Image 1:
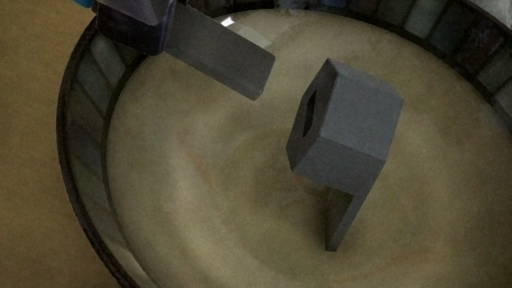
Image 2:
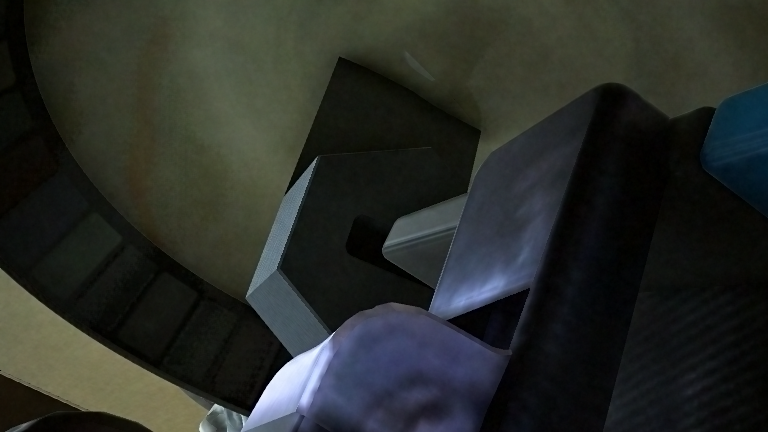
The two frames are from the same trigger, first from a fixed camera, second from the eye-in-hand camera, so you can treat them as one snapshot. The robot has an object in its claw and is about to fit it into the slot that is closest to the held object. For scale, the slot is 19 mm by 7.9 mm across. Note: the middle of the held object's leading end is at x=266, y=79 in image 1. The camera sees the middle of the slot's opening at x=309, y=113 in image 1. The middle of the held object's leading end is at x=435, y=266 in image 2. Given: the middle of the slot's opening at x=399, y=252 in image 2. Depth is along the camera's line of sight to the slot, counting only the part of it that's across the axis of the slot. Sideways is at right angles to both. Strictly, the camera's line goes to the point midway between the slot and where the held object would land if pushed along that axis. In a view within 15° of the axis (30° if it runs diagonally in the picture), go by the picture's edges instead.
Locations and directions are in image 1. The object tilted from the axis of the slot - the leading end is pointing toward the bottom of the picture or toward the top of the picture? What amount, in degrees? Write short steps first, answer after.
Leading end at x=266, y=79
30 mm back along its center line: x=188, y=34
If it were straight, that would be at x=183, y=46
The difference has a component of 12.4 px toward the top of the picture
At about 3.06 px/mm, that's 12.4 / 3.06 = 4.1 mm
Its rear end leans asin(4.1 / 30) = 8° that way, so its leading end points toward the bottom of the picture
=> Down, 8 deg
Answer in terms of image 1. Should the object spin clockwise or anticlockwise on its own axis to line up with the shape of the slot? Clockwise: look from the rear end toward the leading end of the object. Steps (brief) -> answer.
Across its leading end, its midline runs from x=259, y=99 to x=273, y=60
Matched to the slot, that would run from x=260, y=97 to x=272, y=62
So it's rolled about 7° clockwise
=> Anticlockwise
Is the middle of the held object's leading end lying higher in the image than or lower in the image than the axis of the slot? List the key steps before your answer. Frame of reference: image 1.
Leading end at x=266, y=79, slot at x=309, y=113
Gap along the axis ≈ 19.5 mm
Pushed straight in, it lands at x=318, y=100
Its miss has a component of 15.8 px toward the top of the picture
Scale that way ≈ 2.89 px/mm
Offset = 15.8 / 2.89 = 5.5 mm
=> Higher
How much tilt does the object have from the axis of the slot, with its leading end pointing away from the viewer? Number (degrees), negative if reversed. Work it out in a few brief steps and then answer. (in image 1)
If it were straight, the object would be seen about 81° from end-on
It's seen about 80° from end-on
Its rear end leans 81 - 80 = 1° toward the viewer, so its leading end points away from the viewer
=> 1
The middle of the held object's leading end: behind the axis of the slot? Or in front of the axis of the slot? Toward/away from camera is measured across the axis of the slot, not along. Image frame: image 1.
In front
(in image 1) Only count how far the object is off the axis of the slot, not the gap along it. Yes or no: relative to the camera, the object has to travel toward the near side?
No
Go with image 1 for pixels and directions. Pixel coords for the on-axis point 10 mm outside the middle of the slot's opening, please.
x=283, y=103
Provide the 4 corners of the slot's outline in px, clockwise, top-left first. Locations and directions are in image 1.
x=316, y=87, x=311, y=126, x=302, y=139, x=307, y=101
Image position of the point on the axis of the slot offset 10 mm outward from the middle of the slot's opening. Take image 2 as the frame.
x=422, y=237
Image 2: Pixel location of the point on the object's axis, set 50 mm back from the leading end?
x=682, y=212
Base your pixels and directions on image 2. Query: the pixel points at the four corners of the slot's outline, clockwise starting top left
x=356, y=211, x=453, y=253, x=441, y=293, x=343, y=252
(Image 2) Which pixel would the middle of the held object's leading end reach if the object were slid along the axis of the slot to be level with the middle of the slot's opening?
x=387, y=292
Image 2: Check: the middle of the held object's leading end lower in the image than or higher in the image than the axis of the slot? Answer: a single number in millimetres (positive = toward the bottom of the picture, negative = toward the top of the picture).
4.8
